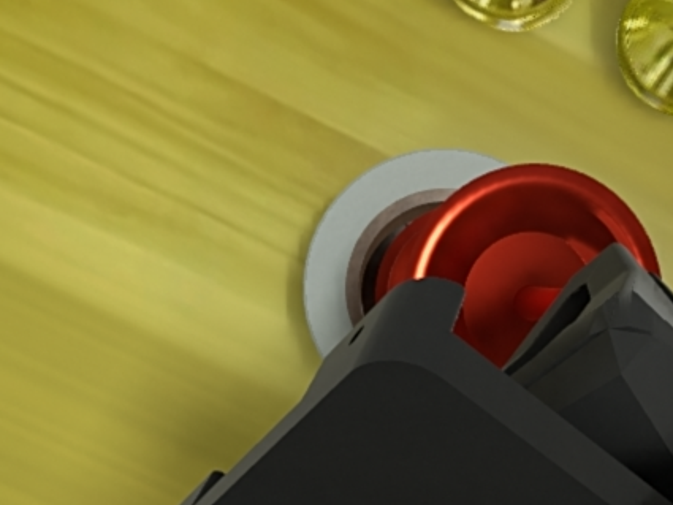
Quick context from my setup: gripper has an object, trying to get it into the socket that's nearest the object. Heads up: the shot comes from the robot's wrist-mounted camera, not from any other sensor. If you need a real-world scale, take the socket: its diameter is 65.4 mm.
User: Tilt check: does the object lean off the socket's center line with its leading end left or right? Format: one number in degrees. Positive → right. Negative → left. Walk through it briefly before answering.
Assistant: Leading end at [465, 296]
50 mm back along its center line: [509, 300]
If it were straight, that would be at [483, 287]
The difference has a component of 26.1 px right
At about 3.37 px/mm, that's 26.1 / 3.37 = 7.7 mm
Its rear end leans asin(7.7 / 50) = 9° that way, so its leading end points left
=> -9
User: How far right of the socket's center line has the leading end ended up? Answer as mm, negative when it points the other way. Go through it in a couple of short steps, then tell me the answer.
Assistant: Leading end at [465, 296], socket at [447, 289]
Gap along the axis ≈ 12.3 mm
Pushed straight in, it lands at [461, 297]
Its miss has a component of 13.8 px right
Scale that way ≈ 2.68 px/mm
Offset = 13.8 / 2.68 = 5.1 mm
=> 5.1
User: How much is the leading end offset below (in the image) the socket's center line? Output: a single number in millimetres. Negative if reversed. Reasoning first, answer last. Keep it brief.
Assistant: Leading end at [465, 296], socket at [447, 289]
Gap along the axis ≈ 12.3 mm
Pushed straight in, it lands at [461, 297]
Its miss has a component of 8.4 px down in the image
Scale that way ≈ 2.69 px/mm
Offset = 8.4 / 2.69 = 3.1 mm
=> 3.1
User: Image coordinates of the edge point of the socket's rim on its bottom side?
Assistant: [447, 377]
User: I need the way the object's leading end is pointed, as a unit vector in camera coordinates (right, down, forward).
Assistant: [-0.27, -0.07, 0.96]
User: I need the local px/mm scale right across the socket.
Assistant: 2.7
